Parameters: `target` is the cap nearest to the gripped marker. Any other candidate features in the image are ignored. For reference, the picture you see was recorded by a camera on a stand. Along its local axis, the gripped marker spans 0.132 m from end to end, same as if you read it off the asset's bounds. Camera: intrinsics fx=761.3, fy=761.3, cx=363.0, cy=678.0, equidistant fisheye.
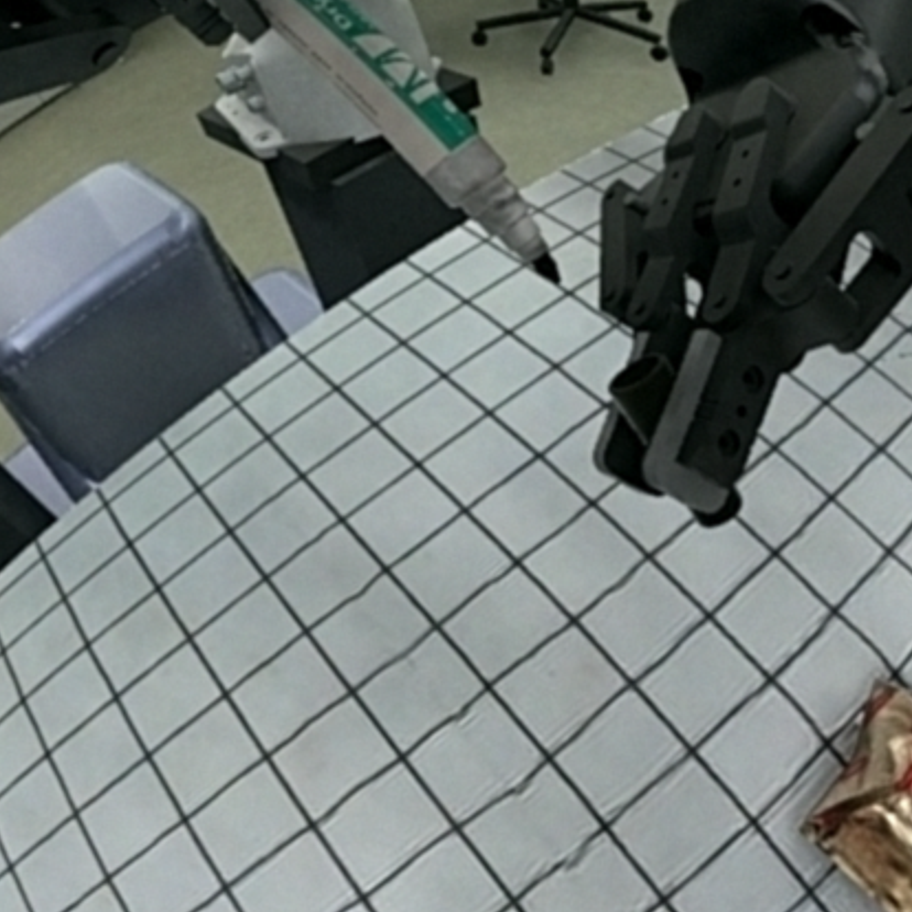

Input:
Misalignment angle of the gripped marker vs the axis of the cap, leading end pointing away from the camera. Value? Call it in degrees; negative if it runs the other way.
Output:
-2
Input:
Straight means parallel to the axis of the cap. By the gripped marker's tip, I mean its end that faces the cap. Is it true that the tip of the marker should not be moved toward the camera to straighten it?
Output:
Yes
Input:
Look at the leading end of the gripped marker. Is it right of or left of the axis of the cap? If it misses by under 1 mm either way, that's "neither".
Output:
left
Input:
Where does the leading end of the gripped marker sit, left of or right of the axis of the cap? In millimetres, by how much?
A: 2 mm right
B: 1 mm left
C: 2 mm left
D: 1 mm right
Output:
C
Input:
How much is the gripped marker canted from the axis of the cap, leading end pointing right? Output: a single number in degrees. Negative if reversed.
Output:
1
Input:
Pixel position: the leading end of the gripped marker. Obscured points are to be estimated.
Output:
(559, 282)
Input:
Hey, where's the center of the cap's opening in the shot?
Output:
(635, 372)
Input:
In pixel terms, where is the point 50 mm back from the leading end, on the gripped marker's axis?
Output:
(410, 111)
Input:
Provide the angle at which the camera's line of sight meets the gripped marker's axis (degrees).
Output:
81°
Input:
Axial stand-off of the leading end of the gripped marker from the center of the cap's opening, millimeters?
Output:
27 mm
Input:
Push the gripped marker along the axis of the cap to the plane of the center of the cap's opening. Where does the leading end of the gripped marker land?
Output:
(625, 375)
